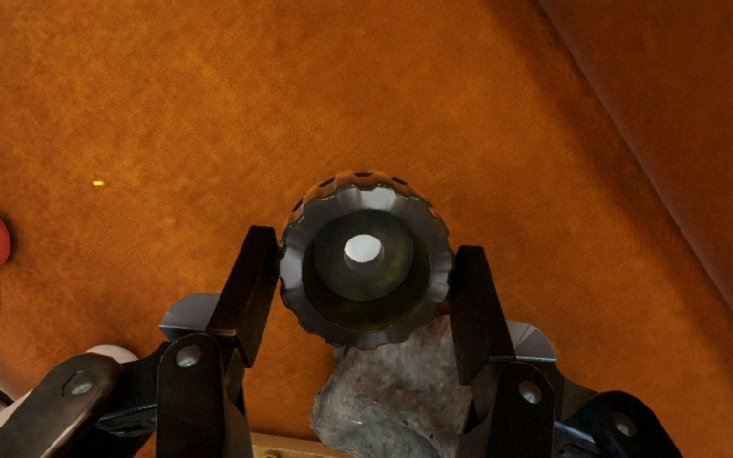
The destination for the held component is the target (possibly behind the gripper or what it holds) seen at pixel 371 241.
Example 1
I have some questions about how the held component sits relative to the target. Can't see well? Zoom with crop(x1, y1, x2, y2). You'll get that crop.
crop(250, 90, 510, 350)
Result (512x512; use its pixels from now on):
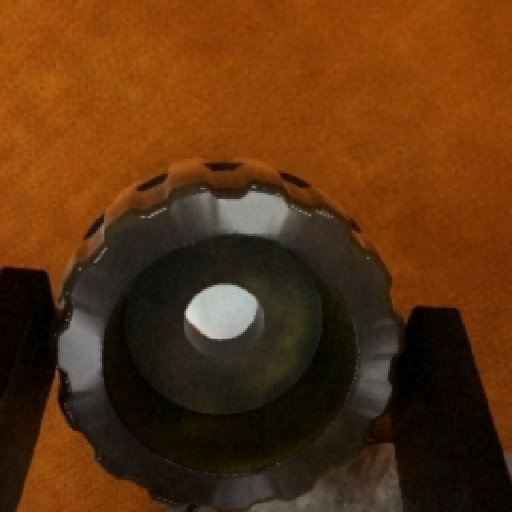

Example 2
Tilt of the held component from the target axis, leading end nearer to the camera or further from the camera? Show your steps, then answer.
Leading end at (220, 304)
30 mm back along its center line: (230, 357)
If it were straight, that would be at (197, 367)
The difference has a component of 18.9 px nearer to the camera
At about 5.49 px/mm, that's 18.9 / 5.49 = 3.4 mm
Its tail end leans asin(3.4 / 30) = 7° that way, so its leading end points further from the camera
Answer: further

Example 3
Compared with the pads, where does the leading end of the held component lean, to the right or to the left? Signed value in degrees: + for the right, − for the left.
-3

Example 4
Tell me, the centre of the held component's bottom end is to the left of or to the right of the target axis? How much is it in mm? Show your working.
Leading end at (220, 304), target at (239, 297)
Gap along the axis ≈ 7.9 mm
Pushed straight on, it lands at (225, 291)
Its miss has a component of 15.1 px to the left
Scale that way ≈ 4.5 px/mm
Offset = 15.1 / 4.5 = 3.4 mm
Answer: 3.4 mm left

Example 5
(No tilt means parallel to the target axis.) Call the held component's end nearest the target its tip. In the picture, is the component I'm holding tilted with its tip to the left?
Yes

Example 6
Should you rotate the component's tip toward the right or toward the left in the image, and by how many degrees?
Toward the right, 9°
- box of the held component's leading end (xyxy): [72, 157, 364, 435]
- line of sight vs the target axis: 21 deg
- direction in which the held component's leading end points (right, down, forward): [-0.07, -0.24, 0.97]
